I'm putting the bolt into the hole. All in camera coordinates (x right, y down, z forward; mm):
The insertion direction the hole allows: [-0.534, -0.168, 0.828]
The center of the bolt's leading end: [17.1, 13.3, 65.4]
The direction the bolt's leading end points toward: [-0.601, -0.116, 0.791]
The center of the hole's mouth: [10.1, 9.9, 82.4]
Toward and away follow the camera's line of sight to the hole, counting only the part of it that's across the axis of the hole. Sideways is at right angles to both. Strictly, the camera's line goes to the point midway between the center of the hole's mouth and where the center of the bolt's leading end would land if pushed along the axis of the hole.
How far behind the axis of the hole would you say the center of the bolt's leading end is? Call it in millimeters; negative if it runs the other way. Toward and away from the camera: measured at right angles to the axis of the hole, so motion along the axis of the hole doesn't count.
-2.9
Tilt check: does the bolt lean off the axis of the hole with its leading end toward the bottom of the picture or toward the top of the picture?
down
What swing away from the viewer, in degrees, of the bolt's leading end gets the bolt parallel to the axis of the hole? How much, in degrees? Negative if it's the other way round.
3.0
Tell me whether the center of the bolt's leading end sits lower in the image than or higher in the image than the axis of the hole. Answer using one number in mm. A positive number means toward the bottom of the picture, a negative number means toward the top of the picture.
1.5
